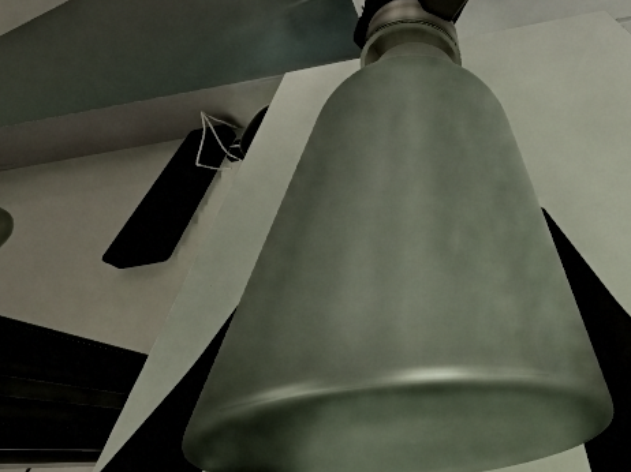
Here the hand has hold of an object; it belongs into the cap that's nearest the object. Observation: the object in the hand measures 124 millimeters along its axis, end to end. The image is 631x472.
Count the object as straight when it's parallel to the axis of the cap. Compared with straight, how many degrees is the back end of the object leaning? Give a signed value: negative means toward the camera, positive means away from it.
-7°
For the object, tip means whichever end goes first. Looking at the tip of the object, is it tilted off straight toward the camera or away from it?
Away
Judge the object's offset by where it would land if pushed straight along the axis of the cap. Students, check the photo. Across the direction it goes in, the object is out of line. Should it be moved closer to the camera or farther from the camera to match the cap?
Closer
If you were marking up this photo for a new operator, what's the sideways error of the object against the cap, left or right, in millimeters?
Right, 2.3 mm
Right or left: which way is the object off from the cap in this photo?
It's off to the right.
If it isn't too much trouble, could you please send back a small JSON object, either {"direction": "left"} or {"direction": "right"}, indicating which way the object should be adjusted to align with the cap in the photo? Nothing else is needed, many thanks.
{"direction": "left"}
